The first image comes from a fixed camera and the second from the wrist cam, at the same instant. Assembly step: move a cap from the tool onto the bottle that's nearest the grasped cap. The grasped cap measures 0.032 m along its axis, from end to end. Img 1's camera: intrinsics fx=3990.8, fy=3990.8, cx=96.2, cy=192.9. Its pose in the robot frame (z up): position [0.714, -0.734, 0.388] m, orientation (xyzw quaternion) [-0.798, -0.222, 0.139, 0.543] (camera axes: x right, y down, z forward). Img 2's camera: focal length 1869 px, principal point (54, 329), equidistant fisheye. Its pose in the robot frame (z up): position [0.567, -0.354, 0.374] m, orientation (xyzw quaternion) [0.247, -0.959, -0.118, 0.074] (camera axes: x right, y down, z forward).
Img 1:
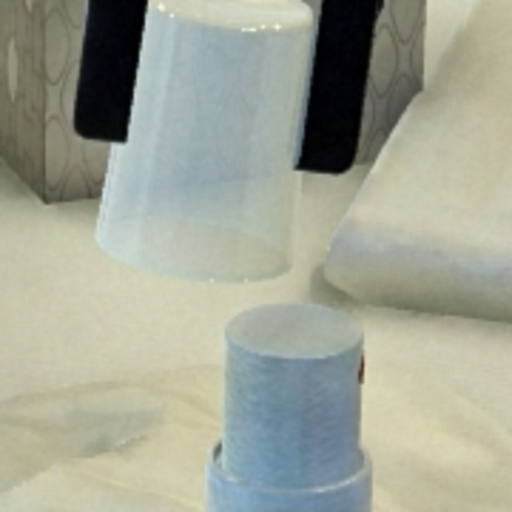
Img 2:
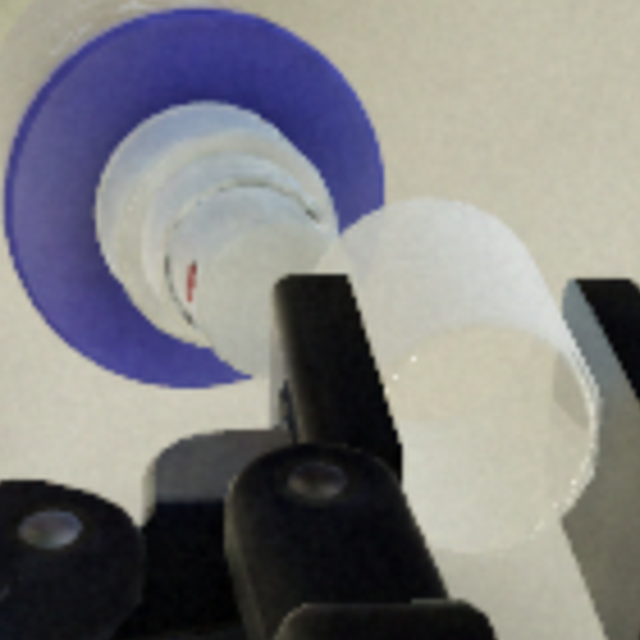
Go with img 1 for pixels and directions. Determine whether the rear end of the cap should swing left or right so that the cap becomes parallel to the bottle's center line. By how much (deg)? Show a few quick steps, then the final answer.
Leading end at (194, 249)
30 mm back along its center line: (228, 14)
If it were straight, that would be at (201, 18)
The difference has a component of 26.5 px right
At about 8.35 px/mm, that's 26.5 / 8.35 = 3.2 mm
Its rear end leans asin(3.2 / 30) = 6° that way, so its leading end points left
So: left, 6 degrees
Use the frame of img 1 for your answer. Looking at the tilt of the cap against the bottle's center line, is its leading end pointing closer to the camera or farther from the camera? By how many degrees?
closer, 5 degrees
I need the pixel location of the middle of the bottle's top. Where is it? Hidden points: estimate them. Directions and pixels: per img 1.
(294, 328)
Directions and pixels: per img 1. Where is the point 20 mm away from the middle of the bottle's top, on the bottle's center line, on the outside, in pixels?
(300, 177)
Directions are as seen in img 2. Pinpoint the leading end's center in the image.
(424, 316)
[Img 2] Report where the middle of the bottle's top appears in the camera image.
(279, 301)
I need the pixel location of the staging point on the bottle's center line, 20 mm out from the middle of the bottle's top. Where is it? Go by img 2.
(321, 354)
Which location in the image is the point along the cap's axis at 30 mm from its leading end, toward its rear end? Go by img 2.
(479, 434)
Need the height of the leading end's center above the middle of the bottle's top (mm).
10.5 mm
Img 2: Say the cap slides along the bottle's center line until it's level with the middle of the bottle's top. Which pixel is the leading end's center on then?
(397, 291)
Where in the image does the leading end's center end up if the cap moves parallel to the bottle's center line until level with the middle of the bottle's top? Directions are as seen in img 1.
(191, 328)
